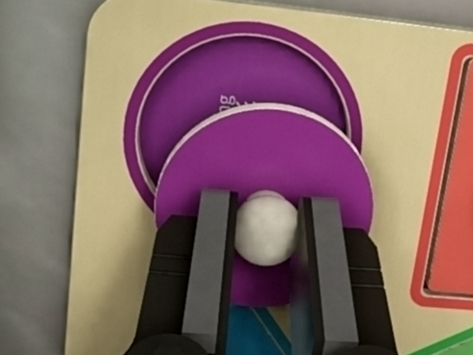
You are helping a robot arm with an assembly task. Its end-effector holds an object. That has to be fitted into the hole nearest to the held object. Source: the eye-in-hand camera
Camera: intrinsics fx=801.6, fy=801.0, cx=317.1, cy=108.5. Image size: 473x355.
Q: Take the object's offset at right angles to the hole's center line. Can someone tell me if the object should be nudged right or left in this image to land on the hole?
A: It should be nudged left.

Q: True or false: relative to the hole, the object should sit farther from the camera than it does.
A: False

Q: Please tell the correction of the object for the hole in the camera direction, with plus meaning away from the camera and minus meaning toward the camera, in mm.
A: -10.7 mm

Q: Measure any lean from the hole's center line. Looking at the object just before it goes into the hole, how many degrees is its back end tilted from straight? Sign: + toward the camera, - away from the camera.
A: -4°

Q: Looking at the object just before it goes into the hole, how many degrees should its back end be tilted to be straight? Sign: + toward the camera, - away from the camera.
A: +4°
